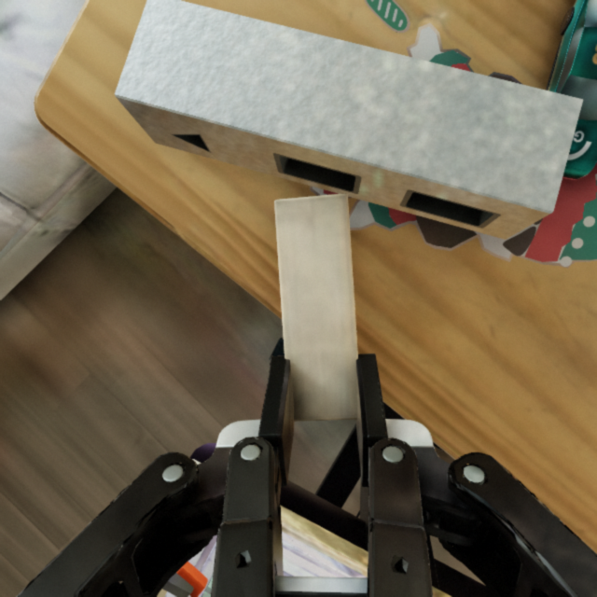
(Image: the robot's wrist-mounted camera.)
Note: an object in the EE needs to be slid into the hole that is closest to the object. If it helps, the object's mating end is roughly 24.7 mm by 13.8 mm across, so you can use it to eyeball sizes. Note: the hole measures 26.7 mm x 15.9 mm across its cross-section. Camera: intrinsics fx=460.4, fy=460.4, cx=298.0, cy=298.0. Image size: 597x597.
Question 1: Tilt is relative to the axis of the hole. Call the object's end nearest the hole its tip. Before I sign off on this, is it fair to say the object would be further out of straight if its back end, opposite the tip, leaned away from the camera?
Yes
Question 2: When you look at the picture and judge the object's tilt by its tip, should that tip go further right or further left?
The tip should go further right.
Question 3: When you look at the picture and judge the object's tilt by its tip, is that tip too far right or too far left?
The tip is too far left.
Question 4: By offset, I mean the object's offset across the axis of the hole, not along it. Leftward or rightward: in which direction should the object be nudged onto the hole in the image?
Leftward
